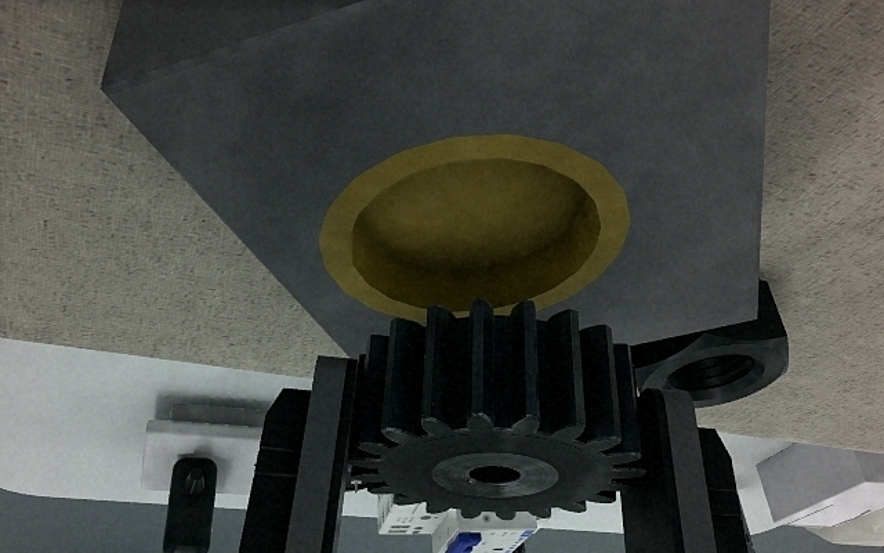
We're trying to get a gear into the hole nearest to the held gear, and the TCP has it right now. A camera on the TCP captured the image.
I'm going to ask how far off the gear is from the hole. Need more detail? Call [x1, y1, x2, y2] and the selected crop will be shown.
[120, 13, 660, 553]
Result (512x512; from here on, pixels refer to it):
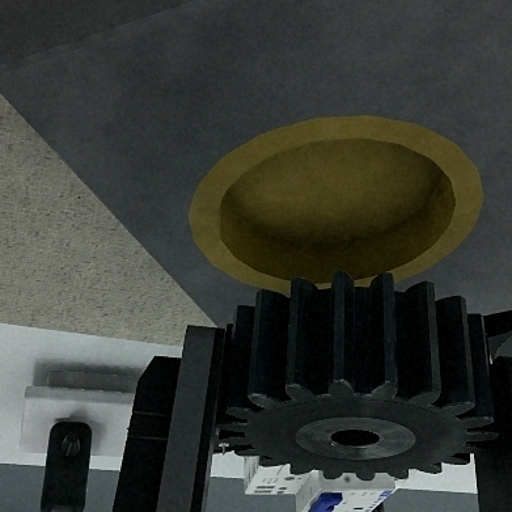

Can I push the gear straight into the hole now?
No. Tilt the gear's tail end 6.4° to the right, pivoting on its leading end. Shift the gear 1 mm to the left and 2 mm toward the viewer. Then push it straight in.

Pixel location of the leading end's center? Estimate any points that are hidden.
[355, 339]

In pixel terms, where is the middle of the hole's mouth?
[336, 220]

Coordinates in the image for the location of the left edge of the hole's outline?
[219, 234]

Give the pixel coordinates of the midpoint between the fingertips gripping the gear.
[356, 380]

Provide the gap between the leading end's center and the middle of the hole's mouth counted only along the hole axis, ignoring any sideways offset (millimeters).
28 mm

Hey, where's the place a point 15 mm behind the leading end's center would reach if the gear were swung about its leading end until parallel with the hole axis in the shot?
[364, 412]

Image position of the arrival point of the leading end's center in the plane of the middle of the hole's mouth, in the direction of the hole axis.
[341, 226]

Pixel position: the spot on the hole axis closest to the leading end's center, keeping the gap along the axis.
[350, 334]
